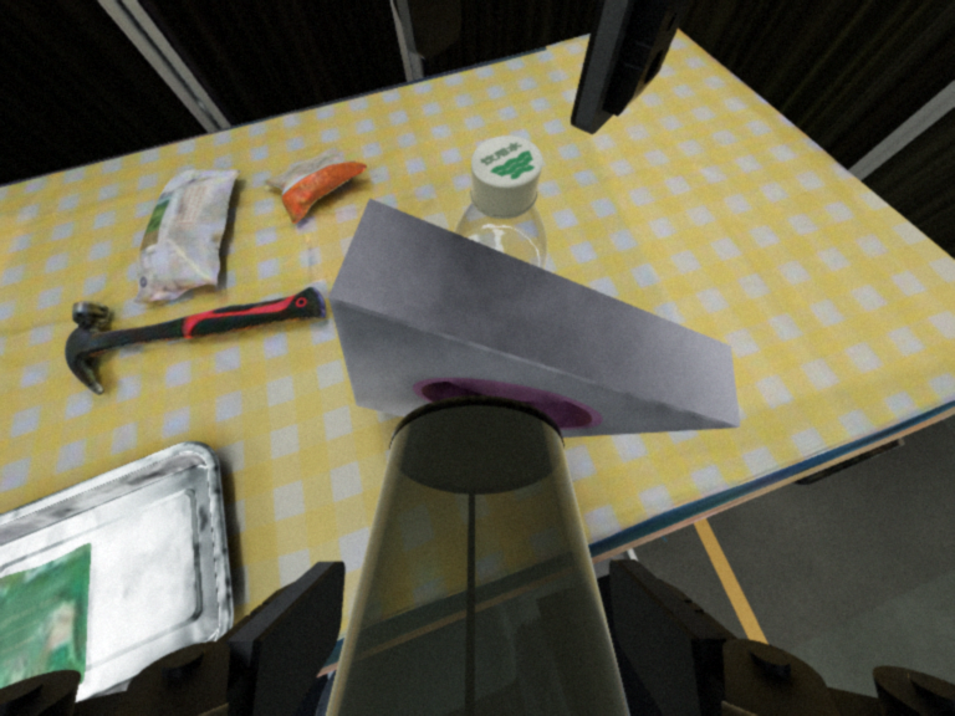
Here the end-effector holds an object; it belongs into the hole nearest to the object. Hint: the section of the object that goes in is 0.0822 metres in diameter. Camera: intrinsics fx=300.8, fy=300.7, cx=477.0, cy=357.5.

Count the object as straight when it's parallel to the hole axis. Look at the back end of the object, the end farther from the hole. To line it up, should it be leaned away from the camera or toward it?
Away

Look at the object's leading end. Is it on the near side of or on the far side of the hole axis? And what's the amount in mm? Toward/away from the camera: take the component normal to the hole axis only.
Unclear from this view: somewhere between 5.0 mm to the near side and 9.0 mm to the far side. A closer look or another angle would help.

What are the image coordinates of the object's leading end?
[477, 449]

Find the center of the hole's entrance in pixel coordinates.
[503, 408]

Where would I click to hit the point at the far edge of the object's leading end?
[478, 486]

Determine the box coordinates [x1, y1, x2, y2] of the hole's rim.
[422, 381, 591, 427]

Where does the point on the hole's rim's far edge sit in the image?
[499, 421]

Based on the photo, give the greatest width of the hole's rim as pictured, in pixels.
173 px

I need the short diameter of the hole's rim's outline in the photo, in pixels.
36 px

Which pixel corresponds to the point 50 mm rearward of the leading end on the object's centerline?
[477, 571]

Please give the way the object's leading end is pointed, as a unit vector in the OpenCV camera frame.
[0.00, -0.68, 0.73]

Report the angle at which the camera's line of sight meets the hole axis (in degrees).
78.3°

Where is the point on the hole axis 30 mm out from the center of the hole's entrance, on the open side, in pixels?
[493, 470]

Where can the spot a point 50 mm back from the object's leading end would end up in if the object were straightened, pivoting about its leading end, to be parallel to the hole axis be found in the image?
[455, 567]

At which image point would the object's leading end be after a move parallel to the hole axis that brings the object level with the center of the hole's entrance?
[484, 406]
